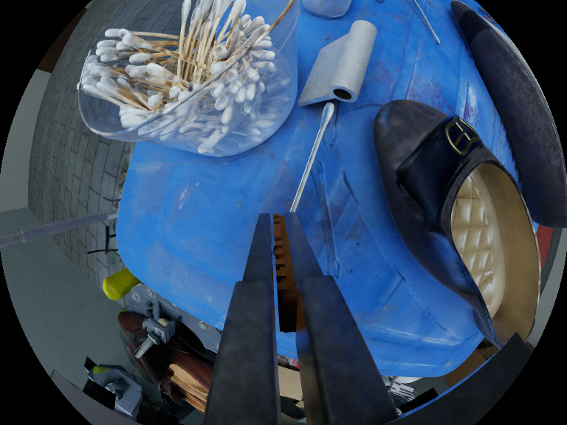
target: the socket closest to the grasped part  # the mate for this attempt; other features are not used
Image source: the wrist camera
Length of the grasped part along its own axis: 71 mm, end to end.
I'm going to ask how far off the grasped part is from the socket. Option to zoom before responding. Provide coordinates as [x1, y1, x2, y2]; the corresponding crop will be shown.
[270, 70, 370, 170]
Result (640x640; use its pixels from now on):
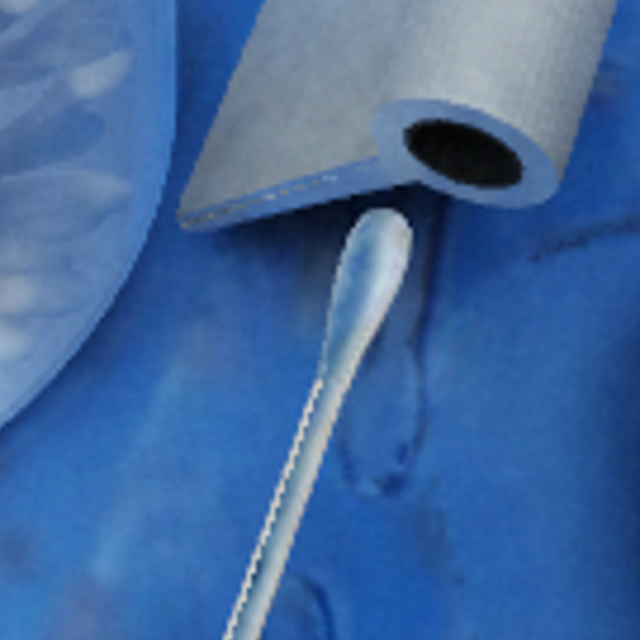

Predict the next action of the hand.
Swing the grasped part's rear end 9° to the far side, pivoting on its leading end. Move the grasped part 3.3 mm right and 8.1 mm to the near side. Then push it straight in.

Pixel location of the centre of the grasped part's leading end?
(389, 215)

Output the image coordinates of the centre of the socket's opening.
(463, 155)

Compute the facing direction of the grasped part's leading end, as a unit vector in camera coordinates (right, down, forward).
[0.34, -0.94, 0.00]

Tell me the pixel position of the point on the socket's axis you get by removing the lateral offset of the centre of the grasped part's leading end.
(452, 185)

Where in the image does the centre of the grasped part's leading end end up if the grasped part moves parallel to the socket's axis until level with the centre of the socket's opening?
(400, 186)
